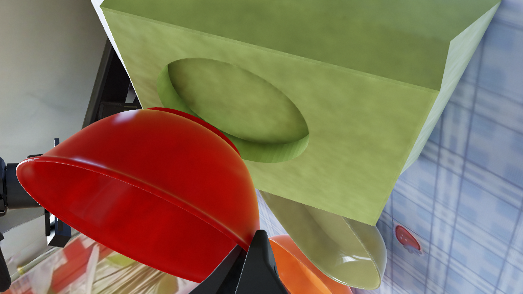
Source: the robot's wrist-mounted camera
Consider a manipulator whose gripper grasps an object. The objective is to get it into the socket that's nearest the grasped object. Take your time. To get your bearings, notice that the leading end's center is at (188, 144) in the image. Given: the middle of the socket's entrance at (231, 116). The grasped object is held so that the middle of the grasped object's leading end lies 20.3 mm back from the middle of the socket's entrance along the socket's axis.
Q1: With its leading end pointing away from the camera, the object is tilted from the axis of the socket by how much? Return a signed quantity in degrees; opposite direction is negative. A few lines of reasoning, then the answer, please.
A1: Leading end at (188, 144)
30 mm back along its center line: (160, 198)
If it were straight, that would be at (160, 198)
The difference has a component of 0.2 px nearer to the camera
At about 0.71 px/mm, that's 0.2 / 0.71 = 0.3 mm
Its tail end leans asin(0.3 / 30) = 1° that way, so its leading end points further from the camera
Answer: 1
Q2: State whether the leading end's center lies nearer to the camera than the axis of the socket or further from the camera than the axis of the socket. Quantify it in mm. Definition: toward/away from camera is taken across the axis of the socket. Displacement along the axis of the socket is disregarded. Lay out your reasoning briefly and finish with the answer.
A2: Leading end at (188, 144), socket at (231, 116)
Gap along the axis ≈ 20.3 mm
Pushed straight in, it lands at (205, 111)
Its miss has a component of 6.9 px further from the camera
Scale that way ≈ 1.02 px/mm
Offset = 6.9 / 1.02 = 6.8 mm
Answer: further, 6.8 mm
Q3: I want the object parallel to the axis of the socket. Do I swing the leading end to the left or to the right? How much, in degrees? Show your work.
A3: Leading end at (188, 144)
30 mm back along its center line: (160, 198)
If it were straight, that would be at (160, 198)
The difference has a component of 0.6 px to the right
At about 2.27 px/mm, that's 0.6 / 2.27 = 0.3 mm
Its tail end leans asin(0.3 / 30) = 1° that way, so its leading end points to the left
Answer: right, 1 degree
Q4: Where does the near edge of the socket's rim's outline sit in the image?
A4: (255, 74)
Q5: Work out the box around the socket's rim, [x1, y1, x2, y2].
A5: [156, 58, 308, 162]
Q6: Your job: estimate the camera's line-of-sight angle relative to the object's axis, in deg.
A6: 64 degrees
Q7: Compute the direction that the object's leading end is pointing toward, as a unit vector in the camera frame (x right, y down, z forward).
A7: [0.33, -0.81, 0.49]
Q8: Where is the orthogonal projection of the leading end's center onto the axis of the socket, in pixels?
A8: (214, 150)
